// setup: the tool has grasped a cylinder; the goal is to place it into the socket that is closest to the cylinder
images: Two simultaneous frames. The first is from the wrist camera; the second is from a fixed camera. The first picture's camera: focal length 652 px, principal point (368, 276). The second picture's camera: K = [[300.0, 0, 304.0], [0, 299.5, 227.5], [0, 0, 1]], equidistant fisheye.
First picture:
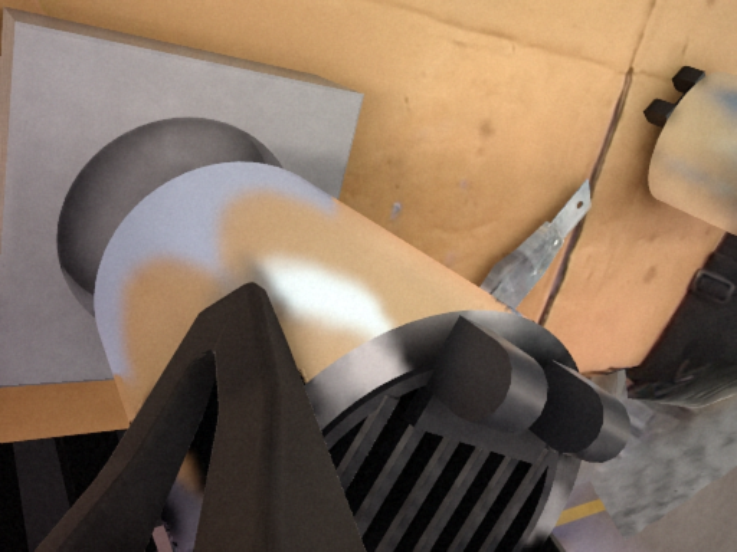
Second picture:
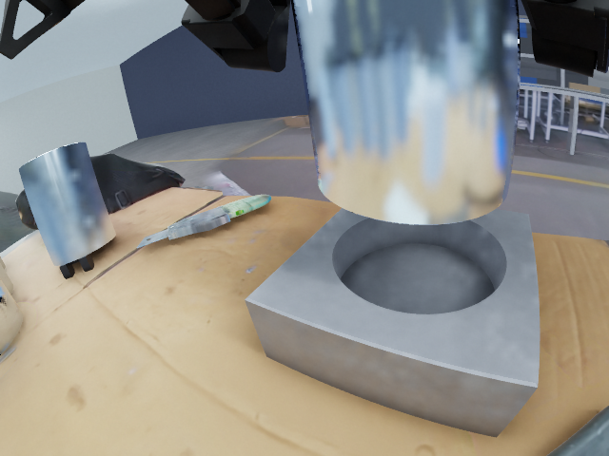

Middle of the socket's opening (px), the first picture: (188, 236)
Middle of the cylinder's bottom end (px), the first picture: (235, 291)
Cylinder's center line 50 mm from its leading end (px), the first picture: (296, 366)
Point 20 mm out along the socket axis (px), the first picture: (205, 259)
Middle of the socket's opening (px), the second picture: (420, 249)
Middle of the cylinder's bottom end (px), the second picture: (413, 173)
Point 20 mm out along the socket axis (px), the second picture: (422, 211)
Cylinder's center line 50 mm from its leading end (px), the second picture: (410, 55)
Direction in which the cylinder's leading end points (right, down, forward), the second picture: [0.14, 0.83, 0.53]
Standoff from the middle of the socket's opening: 3.58 cm
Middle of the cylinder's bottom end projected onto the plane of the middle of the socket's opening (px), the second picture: (412, 243)
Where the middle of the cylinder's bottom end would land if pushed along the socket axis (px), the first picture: (200, 248)
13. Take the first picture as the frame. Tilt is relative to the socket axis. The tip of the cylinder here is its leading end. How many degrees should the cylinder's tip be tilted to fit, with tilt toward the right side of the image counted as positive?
-2°
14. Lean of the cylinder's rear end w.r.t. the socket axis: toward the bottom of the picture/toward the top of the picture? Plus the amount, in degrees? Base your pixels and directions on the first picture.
Up, 4 degrees
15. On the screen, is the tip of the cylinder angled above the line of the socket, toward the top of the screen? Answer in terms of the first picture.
No
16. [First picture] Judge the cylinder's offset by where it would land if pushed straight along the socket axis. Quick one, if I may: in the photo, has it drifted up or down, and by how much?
Down, 5.4 mm
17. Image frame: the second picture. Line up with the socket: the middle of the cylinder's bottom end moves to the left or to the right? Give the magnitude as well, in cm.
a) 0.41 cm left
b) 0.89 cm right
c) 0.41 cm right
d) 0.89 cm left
c
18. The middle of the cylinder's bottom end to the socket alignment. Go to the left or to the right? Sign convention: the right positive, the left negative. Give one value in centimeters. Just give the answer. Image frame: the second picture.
0.41
